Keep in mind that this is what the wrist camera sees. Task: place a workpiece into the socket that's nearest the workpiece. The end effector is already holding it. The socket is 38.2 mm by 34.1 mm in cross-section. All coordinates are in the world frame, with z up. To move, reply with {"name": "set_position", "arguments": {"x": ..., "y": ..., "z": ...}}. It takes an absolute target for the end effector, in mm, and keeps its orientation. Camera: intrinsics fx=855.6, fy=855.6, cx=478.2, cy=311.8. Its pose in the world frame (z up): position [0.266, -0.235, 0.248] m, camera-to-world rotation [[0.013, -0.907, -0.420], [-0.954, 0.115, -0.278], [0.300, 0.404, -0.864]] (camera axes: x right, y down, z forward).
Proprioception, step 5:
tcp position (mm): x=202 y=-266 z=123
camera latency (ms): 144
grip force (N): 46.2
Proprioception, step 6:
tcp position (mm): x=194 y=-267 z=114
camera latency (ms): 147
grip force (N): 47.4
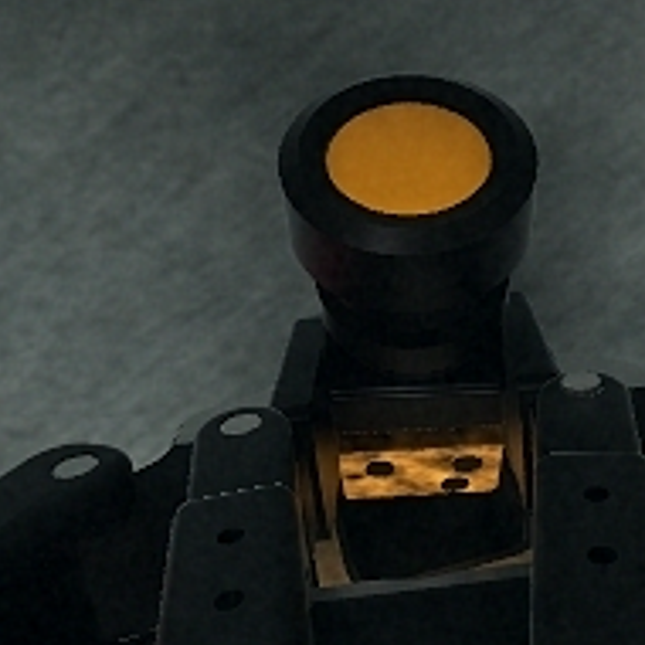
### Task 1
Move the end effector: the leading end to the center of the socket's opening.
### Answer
{"name": "set_position", "arguments": {"x": 178, "y": -267, "z": 115}}
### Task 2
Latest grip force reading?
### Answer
47.4 N
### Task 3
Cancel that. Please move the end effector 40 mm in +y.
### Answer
{"name": "set_position", "arguments": {"x": 194, "y": -227, "z": 114}}
